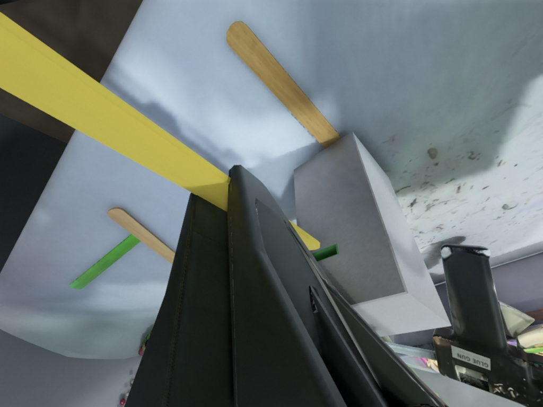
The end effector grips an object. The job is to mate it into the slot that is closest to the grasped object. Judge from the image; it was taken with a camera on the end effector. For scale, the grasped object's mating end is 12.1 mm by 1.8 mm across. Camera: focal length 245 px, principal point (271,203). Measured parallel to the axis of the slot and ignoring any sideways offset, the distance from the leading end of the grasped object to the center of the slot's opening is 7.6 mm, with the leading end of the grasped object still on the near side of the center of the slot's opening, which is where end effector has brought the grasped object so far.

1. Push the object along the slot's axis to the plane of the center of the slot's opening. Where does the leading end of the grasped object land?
(321,254)

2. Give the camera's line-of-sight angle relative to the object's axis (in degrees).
32

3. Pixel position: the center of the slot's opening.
(321,254)

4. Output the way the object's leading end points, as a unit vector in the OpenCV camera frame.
[0.58, 0.42, 0.70]

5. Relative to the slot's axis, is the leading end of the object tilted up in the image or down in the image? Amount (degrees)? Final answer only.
1° up

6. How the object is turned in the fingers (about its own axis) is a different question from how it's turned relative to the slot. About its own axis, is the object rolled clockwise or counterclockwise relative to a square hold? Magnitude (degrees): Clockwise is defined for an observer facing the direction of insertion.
17° clockwise

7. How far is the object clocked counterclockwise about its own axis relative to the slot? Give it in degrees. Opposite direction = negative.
-12

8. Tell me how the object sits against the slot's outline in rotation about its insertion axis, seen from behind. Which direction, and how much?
Clockwise, 12 degrees

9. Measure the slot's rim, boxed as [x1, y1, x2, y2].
[307, 244, 337, 264]

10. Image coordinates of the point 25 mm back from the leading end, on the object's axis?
(278,227)

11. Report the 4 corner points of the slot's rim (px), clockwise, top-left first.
(307,255), (335,244), (337,253), (308,264)

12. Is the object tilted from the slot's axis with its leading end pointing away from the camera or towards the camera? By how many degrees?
12° away

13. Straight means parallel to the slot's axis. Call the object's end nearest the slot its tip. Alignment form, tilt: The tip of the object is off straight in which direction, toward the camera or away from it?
The tip is off straight by 12° away from the camera.

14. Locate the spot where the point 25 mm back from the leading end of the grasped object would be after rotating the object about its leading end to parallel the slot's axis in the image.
(270,221)

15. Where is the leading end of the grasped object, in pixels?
(311,248)
